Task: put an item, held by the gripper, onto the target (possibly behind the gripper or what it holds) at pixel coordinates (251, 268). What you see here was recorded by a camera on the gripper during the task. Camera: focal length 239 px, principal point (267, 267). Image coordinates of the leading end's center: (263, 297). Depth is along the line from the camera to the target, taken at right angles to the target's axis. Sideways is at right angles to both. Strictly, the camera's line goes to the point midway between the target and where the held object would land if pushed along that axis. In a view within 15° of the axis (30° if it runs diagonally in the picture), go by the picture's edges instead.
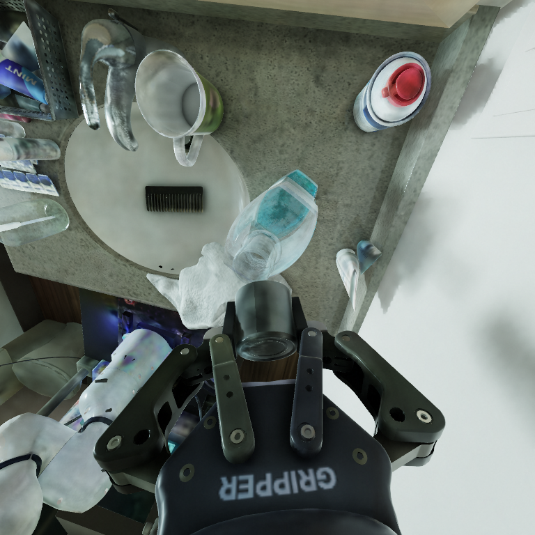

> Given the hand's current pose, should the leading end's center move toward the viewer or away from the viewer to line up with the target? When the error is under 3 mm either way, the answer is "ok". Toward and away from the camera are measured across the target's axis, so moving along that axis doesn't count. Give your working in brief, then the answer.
Leading end at (263, 297), target at (251, 268)
Gap along the axis ≈ 30.2 mm
Pushed straight on, it lands at (270, 278)
Its miss has a component of 1.1 px away from the viewer
Scale that way ≈ 0.98 px/mm
Offset = 1.1 / 0.98 = 1.1 mm
=> ok
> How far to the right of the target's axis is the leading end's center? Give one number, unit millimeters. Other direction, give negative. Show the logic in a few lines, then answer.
Leading end at (263, 297), target at (251, 268)
Gap along the axis ≈ 30.2 mm
Pushed straight on, it lands at (270, 278)
Its miss has a component of 21.2 px to the right
Scale that way ≈ 1.14 px/mm
Offset = 21.2 / 1.14 = 18.6 mm
=> 18.6
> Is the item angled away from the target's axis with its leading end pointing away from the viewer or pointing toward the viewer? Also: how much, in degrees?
toward, 15 degrees
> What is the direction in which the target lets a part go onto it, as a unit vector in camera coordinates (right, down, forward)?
[0.19, -0.44, 0.88]
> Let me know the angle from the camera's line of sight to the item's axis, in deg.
55 degrees
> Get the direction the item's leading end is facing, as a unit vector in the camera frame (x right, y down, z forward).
[-0.08, -0.74, 0.67]
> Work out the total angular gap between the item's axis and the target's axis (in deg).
26 degrees
